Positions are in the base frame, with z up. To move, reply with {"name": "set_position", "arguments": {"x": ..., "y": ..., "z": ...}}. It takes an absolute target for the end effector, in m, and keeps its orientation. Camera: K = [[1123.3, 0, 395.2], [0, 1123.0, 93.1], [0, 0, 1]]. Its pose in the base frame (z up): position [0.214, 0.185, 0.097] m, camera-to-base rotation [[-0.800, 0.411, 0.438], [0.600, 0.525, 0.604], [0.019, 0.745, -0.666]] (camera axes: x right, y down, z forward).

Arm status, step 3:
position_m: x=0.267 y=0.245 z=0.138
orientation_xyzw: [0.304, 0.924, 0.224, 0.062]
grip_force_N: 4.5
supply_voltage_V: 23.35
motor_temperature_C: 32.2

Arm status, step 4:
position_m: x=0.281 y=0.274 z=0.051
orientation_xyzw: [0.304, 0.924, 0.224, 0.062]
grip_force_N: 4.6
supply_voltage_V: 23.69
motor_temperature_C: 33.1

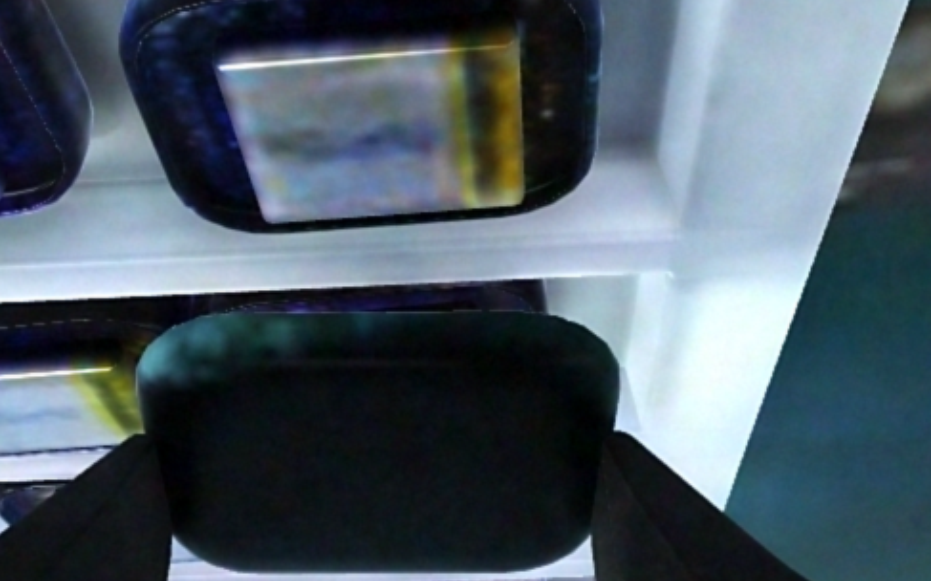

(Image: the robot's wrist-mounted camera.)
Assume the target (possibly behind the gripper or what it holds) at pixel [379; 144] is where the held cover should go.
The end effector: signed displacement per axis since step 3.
x=0.014 y=0.029 z=-0.087
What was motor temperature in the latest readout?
33.1 C
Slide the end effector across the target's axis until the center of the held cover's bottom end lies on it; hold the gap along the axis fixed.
{"name": "set_position", "arguments": {"x": 0.269, "y": 0.259, "z": 0.051}}
